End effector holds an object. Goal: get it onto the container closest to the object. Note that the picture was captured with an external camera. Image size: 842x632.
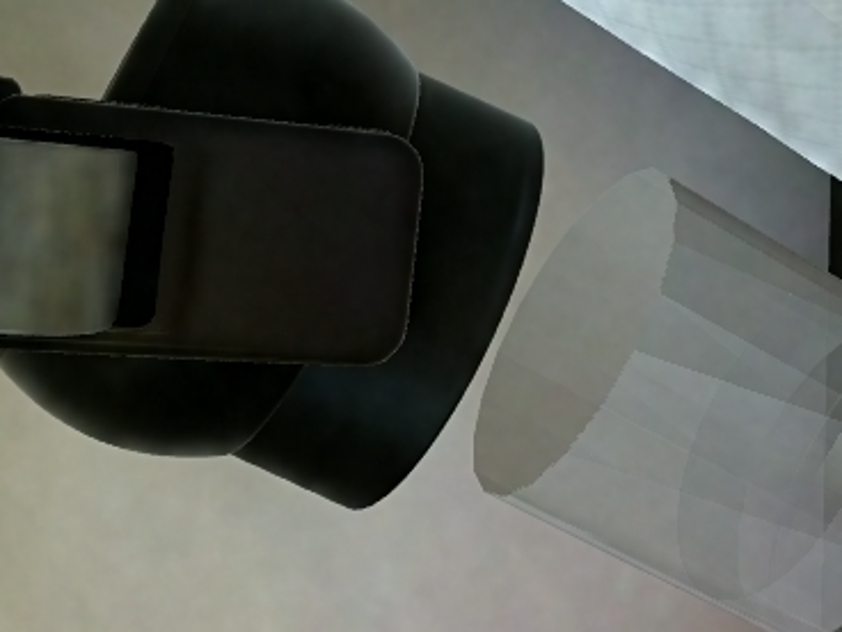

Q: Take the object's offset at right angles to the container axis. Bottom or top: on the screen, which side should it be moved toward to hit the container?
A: top
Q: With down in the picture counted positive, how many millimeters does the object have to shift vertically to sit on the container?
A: -5.4 mm
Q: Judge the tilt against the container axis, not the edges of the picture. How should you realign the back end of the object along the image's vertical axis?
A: Tilt it up
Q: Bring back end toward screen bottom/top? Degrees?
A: Toward screen top, 3.4°
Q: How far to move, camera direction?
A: 3.0 mm toward the camera.
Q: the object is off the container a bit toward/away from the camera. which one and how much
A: away, 3.0 mm
